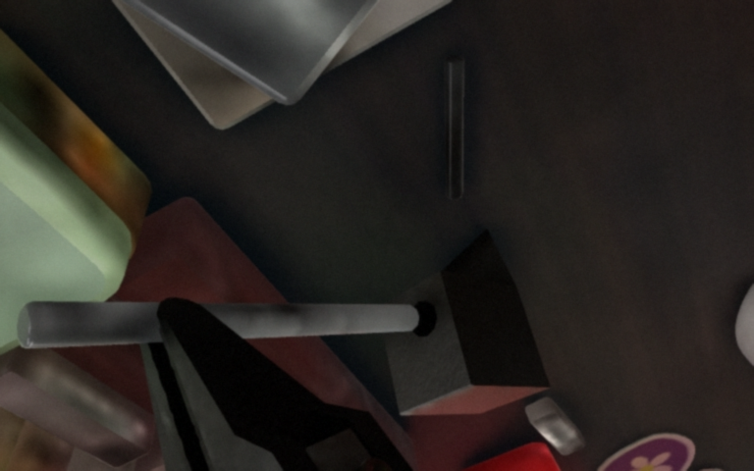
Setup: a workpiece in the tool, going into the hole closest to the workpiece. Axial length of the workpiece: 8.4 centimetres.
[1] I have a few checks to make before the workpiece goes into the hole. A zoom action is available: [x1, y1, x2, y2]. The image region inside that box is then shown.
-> [280, 230, 460, 410]
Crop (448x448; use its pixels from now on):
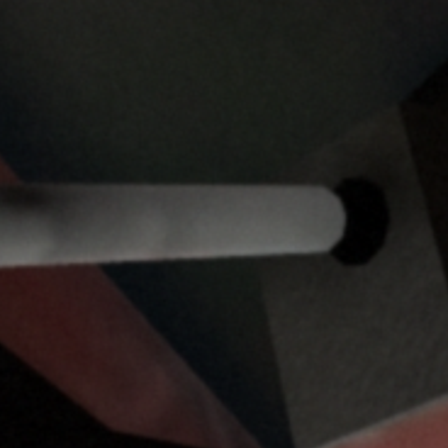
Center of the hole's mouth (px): (354, 220)
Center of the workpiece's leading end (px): (322, 219)
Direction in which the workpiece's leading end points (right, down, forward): [0.67, 0.10, 0.74]
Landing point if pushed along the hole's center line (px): (336, 221)

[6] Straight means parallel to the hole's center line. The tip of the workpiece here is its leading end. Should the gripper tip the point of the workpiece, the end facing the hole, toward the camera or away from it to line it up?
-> Toward the camera

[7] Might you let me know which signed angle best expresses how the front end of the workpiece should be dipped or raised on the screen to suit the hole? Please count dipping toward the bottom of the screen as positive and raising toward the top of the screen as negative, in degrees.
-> +5°

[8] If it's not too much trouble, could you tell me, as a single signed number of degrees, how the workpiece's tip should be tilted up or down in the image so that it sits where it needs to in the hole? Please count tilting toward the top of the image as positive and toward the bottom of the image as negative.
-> -5°

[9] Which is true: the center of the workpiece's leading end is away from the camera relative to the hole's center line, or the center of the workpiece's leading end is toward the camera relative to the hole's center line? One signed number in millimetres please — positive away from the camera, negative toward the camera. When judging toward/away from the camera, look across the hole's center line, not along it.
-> 2.4

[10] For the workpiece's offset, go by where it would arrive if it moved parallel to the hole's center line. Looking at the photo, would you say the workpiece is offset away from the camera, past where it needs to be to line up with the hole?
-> Yes
